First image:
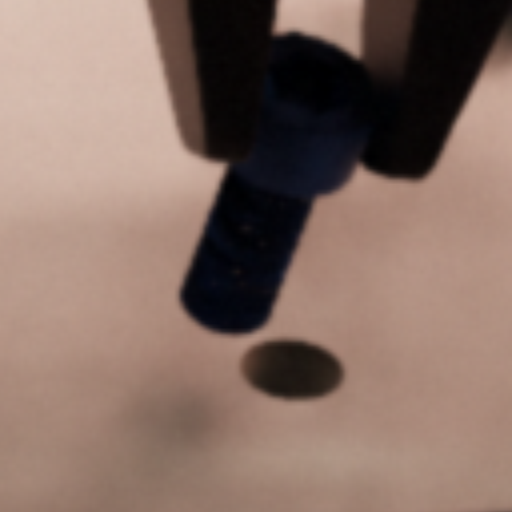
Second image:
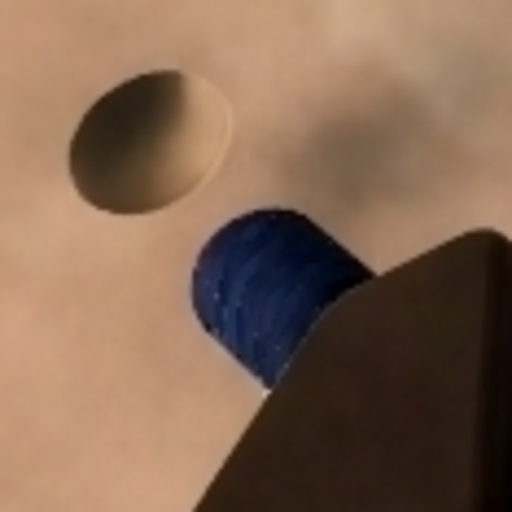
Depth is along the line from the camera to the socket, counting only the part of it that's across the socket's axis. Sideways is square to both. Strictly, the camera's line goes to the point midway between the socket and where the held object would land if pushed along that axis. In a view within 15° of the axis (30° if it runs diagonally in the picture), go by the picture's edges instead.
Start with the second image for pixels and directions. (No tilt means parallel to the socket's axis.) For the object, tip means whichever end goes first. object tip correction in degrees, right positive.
8

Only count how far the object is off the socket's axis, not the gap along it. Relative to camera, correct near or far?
Near

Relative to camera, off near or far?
Far

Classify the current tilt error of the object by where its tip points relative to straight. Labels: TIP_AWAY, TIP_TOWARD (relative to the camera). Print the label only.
TIP_AWAY

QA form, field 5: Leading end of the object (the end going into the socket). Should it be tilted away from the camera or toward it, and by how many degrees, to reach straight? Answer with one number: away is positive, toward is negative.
-11°

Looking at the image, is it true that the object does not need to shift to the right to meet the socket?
Yes

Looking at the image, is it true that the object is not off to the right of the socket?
No

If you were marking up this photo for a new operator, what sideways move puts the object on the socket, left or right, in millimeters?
Left, 1.0 mm
